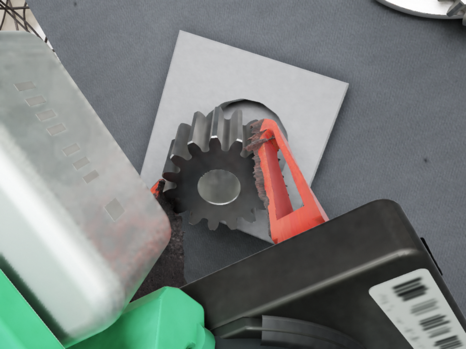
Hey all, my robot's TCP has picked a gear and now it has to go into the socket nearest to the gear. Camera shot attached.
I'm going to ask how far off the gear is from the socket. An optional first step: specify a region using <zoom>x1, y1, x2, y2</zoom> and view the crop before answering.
<zoom>130, 30, 330, 230</zoom>
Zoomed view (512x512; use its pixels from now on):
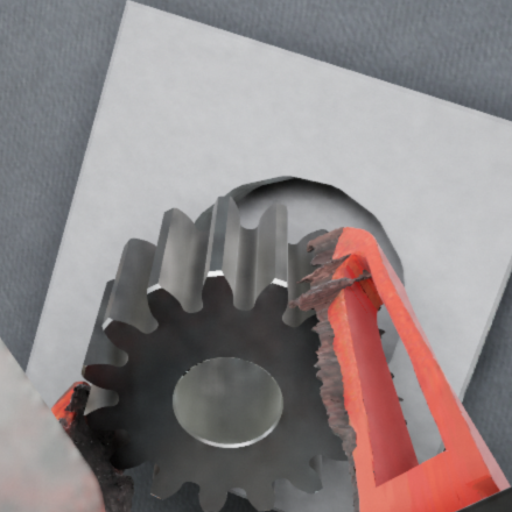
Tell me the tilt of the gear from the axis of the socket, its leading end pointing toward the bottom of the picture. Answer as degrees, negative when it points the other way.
-24
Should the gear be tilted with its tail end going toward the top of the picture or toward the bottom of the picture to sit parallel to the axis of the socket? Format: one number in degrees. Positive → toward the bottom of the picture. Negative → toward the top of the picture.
-24
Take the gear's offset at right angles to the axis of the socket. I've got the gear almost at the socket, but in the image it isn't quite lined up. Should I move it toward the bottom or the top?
bottom
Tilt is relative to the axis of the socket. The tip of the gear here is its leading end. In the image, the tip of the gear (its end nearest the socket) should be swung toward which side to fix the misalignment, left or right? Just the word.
right
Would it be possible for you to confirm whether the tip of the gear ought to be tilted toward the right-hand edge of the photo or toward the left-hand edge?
It ought to be tilted toward the right-hand edge.
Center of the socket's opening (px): (285, 299)
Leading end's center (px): (234, 314)
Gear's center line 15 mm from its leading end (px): (230, 364)
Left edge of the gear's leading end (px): (106, 325)
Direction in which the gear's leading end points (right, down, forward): [0.02, -0.55, 0.84]
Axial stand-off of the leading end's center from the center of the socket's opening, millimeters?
Unclear from nearly end-on: roughly 30 to 52 mm. A side view would settle it.
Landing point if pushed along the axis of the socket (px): (285, 295)
